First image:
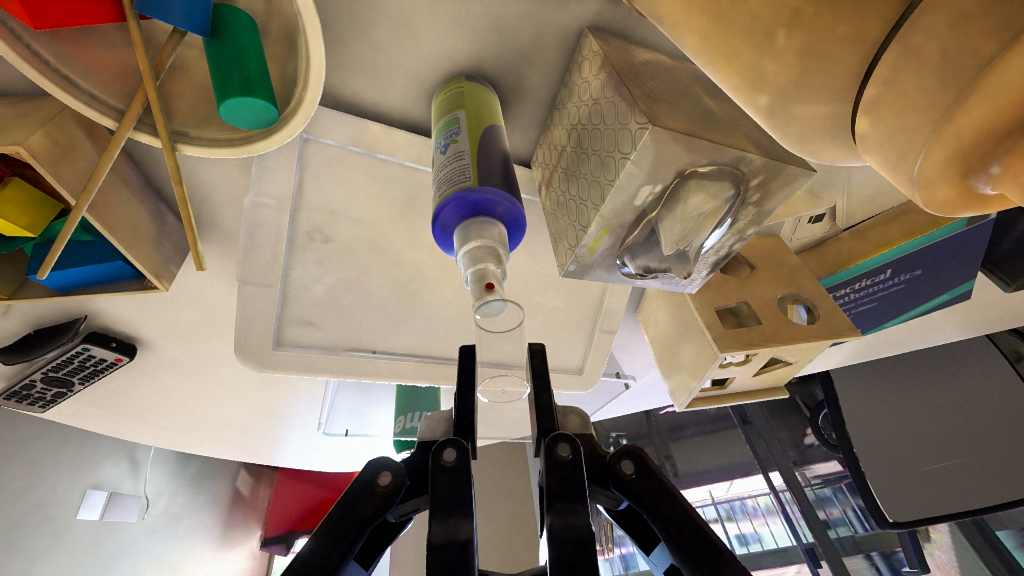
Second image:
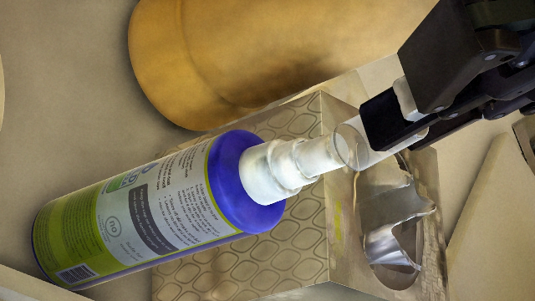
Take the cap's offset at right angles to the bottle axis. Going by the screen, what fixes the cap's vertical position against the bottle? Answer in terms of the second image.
Bring it higher

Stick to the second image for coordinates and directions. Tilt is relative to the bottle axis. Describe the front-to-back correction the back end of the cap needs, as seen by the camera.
Leaning away from the camera

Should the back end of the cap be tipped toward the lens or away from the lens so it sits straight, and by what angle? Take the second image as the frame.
Away from the lens, 3°

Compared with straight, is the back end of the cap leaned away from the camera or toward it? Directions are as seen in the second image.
Toward the camera

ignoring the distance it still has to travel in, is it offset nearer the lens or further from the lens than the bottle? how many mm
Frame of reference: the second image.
further from the lens, 3.7 mm

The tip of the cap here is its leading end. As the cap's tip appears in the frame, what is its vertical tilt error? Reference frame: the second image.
Tip tilted down

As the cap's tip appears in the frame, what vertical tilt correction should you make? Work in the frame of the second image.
Tip tilted up
